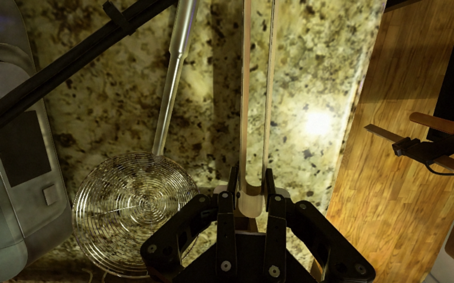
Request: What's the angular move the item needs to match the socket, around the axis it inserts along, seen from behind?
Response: 20.4 degrees counterclockwise
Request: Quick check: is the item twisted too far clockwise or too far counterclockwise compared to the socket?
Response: clockwise
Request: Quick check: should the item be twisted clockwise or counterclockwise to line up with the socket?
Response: counterclockwise
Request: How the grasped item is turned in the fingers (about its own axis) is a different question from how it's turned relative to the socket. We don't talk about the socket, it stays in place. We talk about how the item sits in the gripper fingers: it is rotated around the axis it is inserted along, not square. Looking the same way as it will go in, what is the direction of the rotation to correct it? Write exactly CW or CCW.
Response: CCW
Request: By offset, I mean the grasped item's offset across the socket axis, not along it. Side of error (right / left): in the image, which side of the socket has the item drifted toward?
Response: Right
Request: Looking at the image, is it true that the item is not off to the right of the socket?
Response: No
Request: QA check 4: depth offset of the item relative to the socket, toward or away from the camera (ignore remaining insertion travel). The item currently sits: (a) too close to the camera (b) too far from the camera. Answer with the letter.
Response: b
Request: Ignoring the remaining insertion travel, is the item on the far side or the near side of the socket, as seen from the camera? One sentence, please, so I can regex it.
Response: It is on the far side.
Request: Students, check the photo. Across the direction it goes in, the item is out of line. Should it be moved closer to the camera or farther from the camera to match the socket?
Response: Closer
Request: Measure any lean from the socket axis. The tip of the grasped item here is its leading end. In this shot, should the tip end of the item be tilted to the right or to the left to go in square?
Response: It should be tilted to the left.
